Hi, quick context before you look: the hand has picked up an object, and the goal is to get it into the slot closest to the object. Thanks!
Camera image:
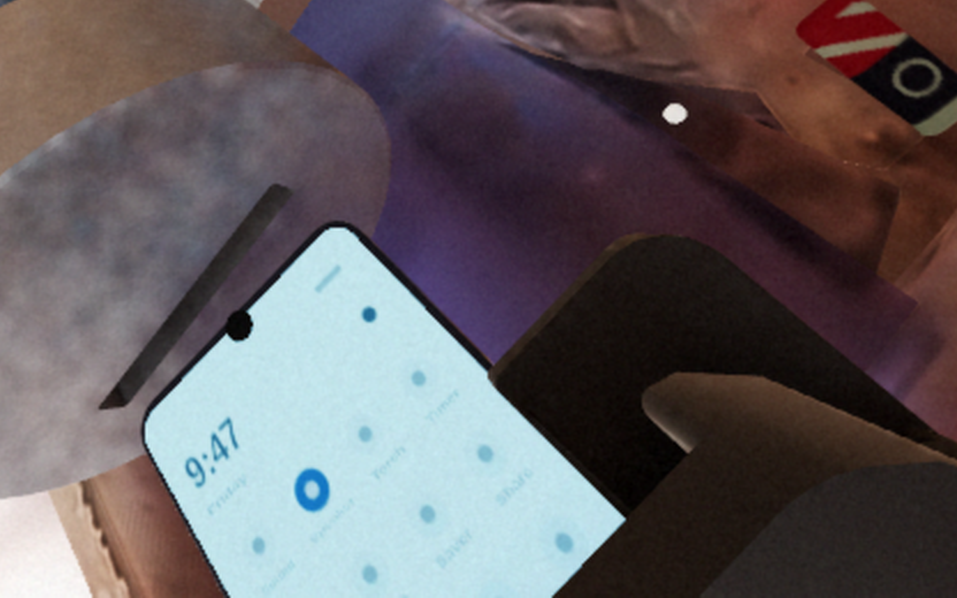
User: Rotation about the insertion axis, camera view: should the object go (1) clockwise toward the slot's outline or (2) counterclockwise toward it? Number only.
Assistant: 2
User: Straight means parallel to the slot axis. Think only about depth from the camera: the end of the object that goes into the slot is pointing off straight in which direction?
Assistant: Toward the camera
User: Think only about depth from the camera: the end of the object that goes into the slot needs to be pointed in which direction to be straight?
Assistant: Away from the camera
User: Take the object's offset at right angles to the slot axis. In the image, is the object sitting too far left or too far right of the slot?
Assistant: Right
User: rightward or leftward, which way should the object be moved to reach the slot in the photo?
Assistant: leftward
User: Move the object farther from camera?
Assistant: No
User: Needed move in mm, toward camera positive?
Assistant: 1.9 mm
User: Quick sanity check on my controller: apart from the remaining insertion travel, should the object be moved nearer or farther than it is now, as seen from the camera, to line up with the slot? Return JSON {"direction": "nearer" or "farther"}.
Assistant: {"direction": "nearer"}
